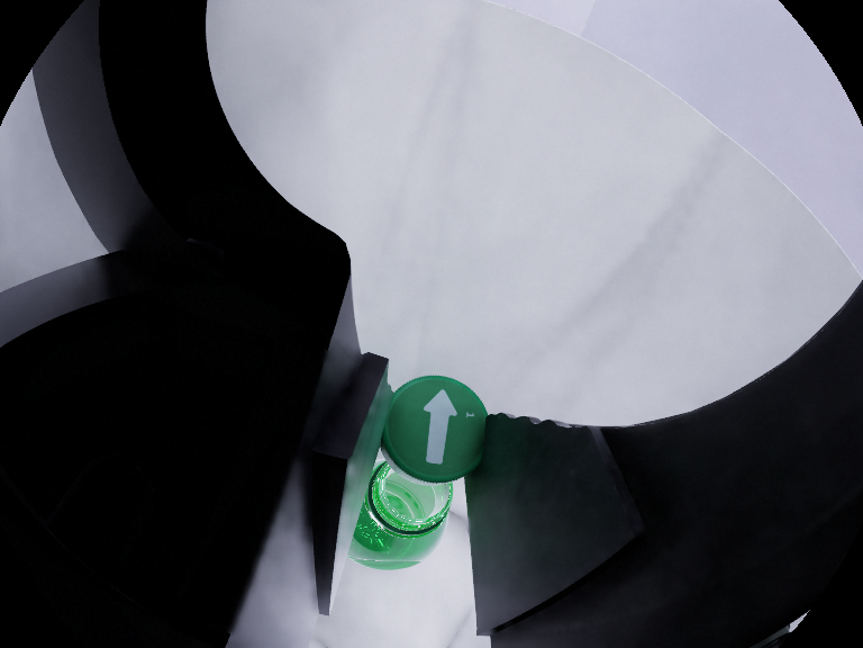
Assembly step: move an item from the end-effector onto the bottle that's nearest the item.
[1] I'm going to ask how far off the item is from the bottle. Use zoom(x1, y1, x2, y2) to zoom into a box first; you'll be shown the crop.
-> zoom(310, 390, 530, 610)
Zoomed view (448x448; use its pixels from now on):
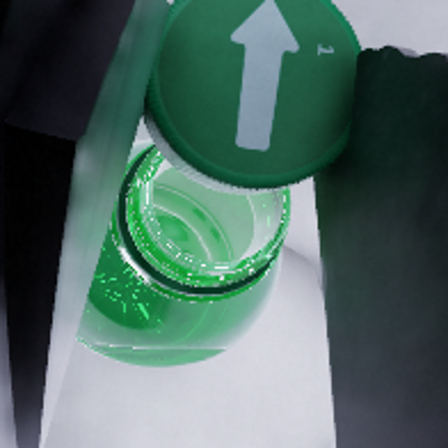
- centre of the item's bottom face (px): [243, 91]
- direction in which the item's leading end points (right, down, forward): [-0.19, 0.49, 0.85]
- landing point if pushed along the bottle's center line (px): [215, 132]

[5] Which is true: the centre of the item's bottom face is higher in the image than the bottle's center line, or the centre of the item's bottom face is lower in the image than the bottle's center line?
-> higher

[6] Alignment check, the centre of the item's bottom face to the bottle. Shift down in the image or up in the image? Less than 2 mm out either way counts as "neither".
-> down
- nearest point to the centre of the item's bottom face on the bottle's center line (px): [249, 167]

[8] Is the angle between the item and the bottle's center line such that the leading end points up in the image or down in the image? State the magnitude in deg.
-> up, 12 degrees

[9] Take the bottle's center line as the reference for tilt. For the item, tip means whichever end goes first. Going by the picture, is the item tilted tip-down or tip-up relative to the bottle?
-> tip-up
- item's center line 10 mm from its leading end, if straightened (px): [262, 63]

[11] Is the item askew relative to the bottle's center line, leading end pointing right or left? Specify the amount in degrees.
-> right, 4 degrees

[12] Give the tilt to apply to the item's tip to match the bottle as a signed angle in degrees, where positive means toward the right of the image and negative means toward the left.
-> -4°
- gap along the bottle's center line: 18.8 mm
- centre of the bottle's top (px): [218, 197]
